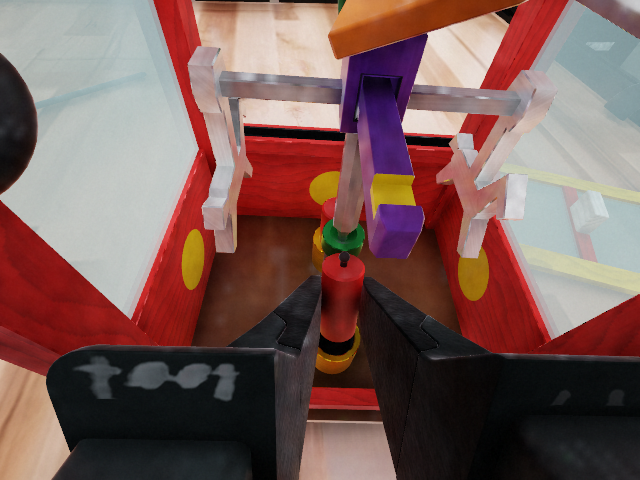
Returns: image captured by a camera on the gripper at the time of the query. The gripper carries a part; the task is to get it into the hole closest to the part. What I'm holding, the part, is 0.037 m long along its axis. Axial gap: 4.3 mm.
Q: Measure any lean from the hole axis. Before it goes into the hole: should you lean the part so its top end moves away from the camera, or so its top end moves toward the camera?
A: toward

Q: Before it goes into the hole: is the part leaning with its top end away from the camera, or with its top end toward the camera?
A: away

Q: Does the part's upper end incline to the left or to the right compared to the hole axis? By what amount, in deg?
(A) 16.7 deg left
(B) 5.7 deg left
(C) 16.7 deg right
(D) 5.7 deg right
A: B

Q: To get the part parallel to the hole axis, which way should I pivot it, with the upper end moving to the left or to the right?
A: right

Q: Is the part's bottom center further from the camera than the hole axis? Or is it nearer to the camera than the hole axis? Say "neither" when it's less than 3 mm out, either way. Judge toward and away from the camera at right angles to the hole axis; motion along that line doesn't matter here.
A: neither

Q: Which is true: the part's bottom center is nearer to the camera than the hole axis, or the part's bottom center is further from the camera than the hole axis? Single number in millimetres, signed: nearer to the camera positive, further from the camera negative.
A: -2

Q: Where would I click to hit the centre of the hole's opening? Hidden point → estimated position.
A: (335, 335)

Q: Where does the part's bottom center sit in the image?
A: (337, 327)

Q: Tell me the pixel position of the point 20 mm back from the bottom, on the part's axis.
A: (340, 291)

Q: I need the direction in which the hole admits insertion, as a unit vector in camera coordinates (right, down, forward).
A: [-0.06, 0.60, 0.80]

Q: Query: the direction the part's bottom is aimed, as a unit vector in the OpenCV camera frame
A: [-0.03, 0.80, 0.59]

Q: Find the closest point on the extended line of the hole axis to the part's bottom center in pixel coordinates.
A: (336, 331)

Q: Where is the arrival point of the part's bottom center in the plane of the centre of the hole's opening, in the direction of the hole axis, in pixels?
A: (335, 331)
